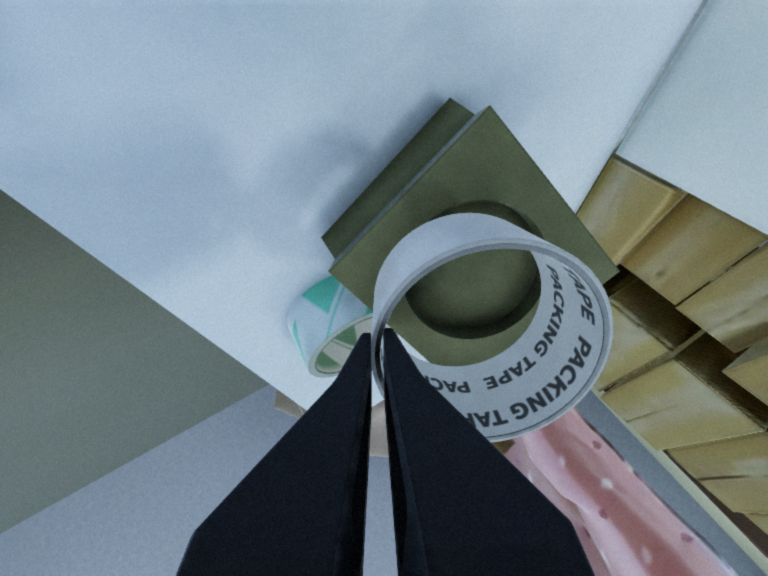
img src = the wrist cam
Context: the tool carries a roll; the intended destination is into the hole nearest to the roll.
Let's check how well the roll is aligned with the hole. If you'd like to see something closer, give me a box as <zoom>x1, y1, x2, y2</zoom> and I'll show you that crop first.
<zoom>220, 100, 620, 500</zoom>
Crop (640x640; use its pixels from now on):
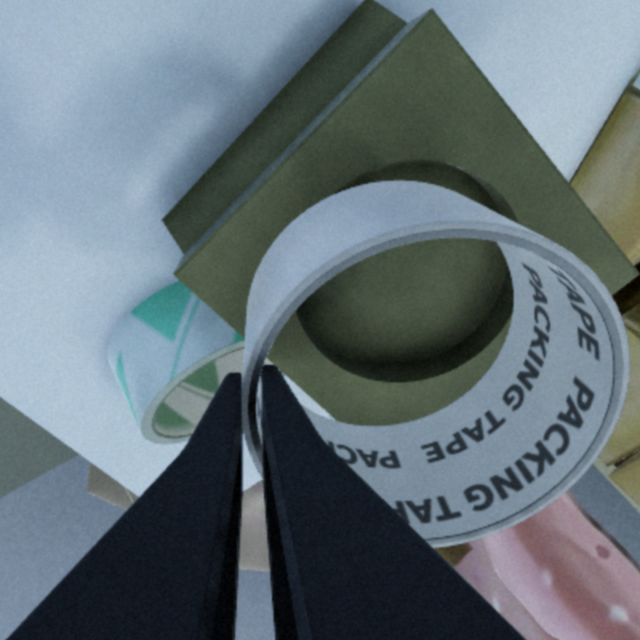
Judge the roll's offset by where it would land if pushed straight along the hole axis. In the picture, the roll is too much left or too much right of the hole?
Too much left
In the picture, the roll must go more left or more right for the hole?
More right
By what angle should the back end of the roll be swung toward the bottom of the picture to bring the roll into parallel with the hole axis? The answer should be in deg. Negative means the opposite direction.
-2
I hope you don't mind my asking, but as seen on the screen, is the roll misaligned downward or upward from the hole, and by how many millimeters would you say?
Downward, 1.7 mm
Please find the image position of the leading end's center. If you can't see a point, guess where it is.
(384, 320)
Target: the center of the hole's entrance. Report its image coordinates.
(408, 280)
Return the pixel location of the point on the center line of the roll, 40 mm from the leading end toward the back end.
(423, 393)
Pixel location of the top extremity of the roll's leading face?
(398, 180)
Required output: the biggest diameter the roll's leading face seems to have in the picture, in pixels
283 px
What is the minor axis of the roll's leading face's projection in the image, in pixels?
247 px
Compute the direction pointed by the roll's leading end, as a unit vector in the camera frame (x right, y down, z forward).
[0.00, -0.38, 0.92]
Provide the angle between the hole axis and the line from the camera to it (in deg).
24°
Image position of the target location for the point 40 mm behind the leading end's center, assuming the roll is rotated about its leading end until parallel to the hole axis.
(424, 387)
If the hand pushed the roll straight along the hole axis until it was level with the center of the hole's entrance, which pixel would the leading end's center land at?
(363, 284)
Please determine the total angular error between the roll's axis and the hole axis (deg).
2°
